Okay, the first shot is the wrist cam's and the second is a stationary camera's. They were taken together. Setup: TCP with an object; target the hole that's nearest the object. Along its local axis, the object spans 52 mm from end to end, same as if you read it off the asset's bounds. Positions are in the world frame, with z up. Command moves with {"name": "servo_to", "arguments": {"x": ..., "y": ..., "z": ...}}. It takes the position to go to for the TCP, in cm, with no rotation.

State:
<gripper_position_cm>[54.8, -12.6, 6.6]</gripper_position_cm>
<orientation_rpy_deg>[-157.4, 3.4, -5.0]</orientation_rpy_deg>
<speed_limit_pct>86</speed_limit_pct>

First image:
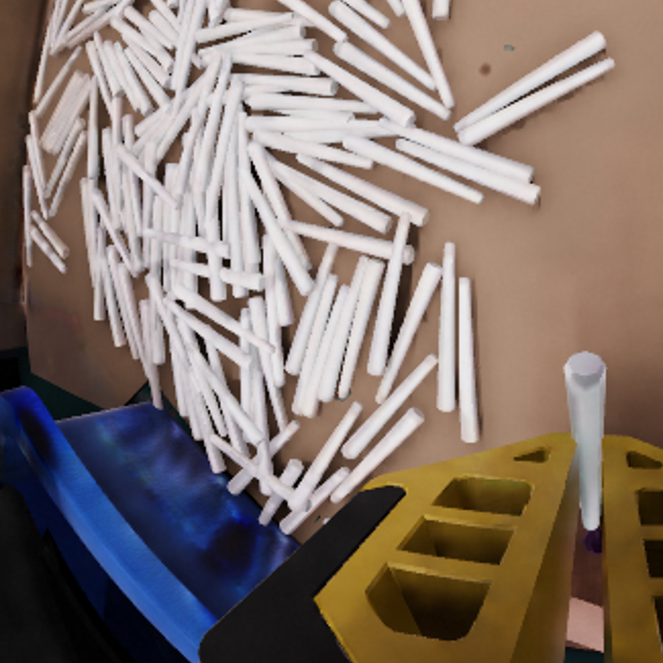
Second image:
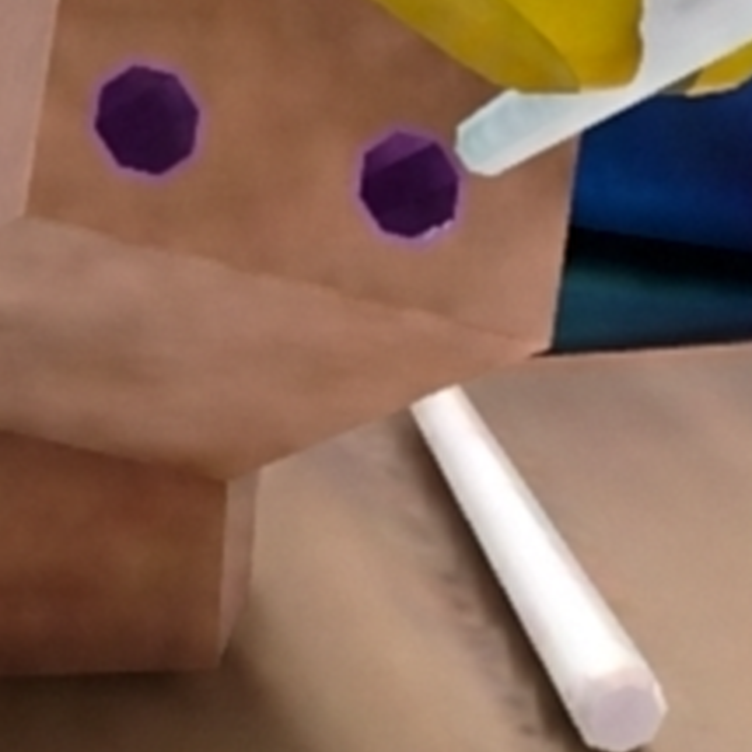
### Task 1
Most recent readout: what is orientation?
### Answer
[-157.4, 3.4, -5.0]
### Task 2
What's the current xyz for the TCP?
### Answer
[54.8, -12.6, 6.6]
